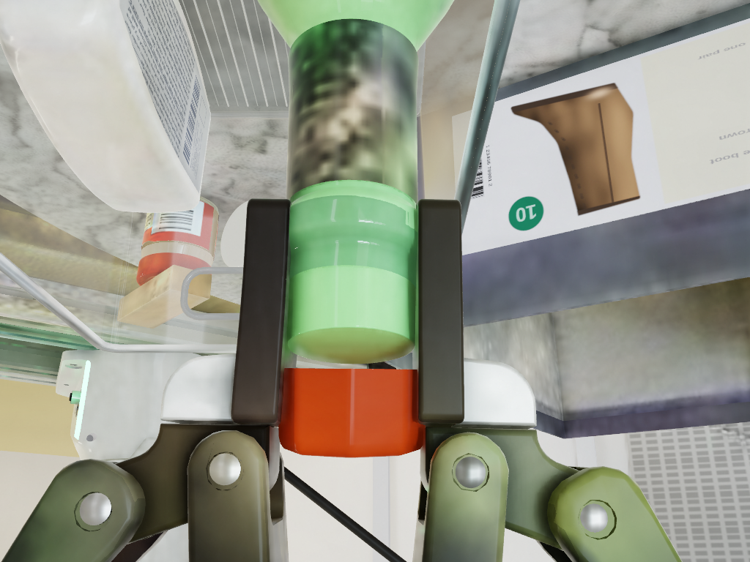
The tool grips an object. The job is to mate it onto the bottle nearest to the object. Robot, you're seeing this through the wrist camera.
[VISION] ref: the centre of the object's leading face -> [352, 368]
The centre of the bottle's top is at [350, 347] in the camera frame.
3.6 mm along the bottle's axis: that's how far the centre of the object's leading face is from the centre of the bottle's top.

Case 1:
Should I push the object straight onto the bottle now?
No. Tilt the object's tail end 15° towards the camera, pivoting on its leading end. Then guide it straight on.
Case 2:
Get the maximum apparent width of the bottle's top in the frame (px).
128 px
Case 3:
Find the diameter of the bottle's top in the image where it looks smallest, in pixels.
38 px
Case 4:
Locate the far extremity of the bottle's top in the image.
[350, 364]
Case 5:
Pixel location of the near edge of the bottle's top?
[350, 326]
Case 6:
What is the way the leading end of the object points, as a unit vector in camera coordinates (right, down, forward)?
[0.01, -0.99, 0.12]
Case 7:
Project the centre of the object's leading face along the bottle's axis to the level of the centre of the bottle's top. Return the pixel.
[353, 347]
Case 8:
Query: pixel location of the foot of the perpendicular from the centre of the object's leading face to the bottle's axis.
[350, 368]
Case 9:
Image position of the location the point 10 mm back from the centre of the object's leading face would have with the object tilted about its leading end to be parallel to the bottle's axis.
[351, 427]
